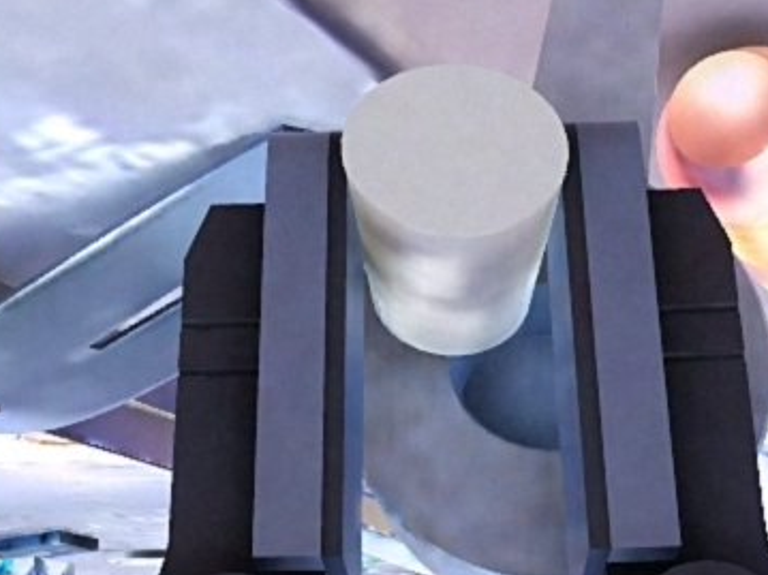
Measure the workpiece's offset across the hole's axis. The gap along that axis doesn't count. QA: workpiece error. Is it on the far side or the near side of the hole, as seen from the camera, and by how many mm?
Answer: Far side, 8.0 mm
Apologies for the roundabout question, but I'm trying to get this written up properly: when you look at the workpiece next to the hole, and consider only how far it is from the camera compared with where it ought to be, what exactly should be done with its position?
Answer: Move it closer to the camera
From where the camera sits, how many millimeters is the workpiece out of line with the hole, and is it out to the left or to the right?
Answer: 9.4 mm, to the left
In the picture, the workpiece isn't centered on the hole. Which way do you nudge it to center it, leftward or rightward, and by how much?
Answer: Rightward, 9.4 mm
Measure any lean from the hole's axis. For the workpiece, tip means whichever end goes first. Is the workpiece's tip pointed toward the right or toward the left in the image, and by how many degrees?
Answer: Toward the left, 4.4°
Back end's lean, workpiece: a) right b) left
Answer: a
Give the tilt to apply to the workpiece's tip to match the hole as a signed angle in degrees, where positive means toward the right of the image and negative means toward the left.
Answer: +4.4°
